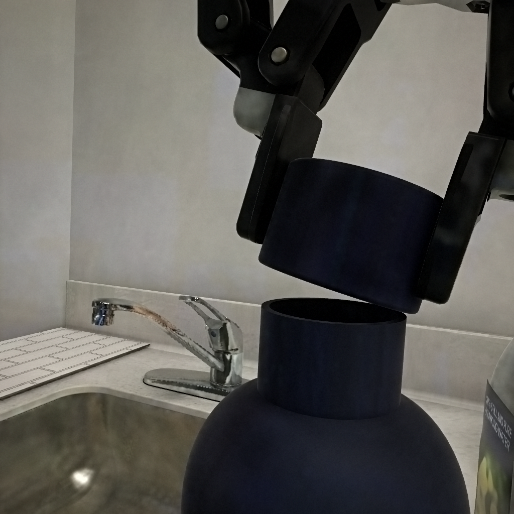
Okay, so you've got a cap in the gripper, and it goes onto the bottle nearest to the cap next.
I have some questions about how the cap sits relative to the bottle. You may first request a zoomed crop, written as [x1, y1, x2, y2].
[210, 110, 450, 350]
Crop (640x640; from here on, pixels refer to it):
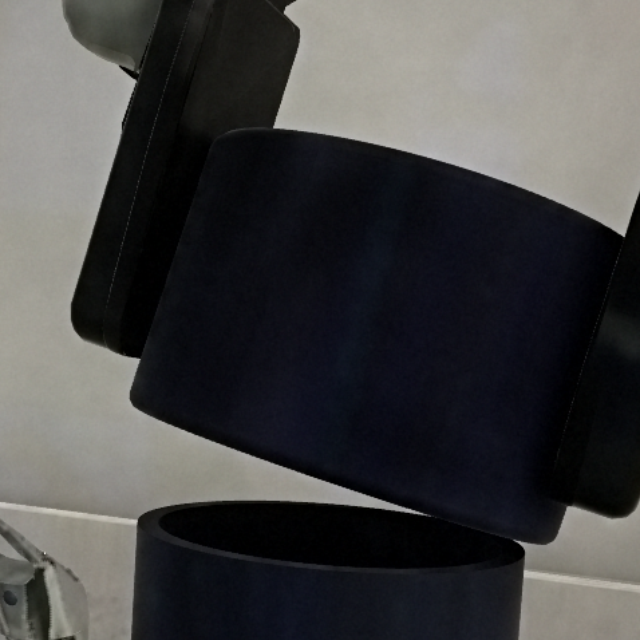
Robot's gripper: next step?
Swing the cap's tail end 15° left and 5° toward the camera, pivoting on its bottom. Move the cap 1.8 mm toward the camera. Then slide it straight on.
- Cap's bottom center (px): [332, 472]
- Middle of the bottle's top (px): [326, 531]
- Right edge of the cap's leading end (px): [549, 545]
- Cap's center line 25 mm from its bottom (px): [415, 226]
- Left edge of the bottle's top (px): [137, 516]
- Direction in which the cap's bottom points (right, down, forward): [-0.31, 0.95, 0.03]
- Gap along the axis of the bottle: 5.5 mm
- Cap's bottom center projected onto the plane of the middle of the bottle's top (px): [329, 528]
